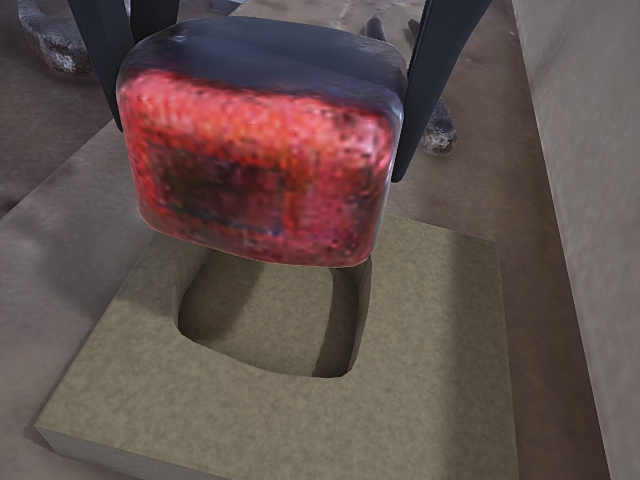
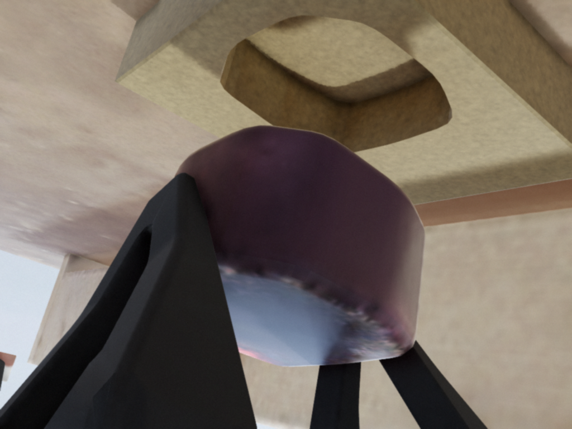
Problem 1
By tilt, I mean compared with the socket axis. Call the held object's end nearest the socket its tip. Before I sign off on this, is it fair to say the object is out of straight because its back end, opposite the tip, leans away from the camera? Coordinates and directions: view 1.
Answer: Yes
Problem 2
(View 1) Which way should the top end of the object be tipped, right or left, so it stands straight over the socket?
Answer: It should be tipped right.
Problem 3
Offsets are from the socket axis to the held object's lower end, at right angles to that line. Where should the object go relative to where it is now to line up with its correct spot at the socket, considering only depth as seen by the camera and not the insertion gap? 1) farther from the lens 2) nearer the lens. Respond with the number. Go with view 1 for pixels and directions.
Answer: 2
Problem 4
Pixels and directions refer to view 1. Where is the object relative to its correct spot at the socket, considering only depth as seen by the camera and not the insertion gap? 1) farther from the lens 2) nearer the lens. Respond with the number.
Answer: 1
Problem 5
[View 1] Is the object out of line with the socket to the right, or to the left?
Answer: left
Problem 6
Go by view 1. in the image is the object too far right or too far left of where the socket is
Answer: too far left
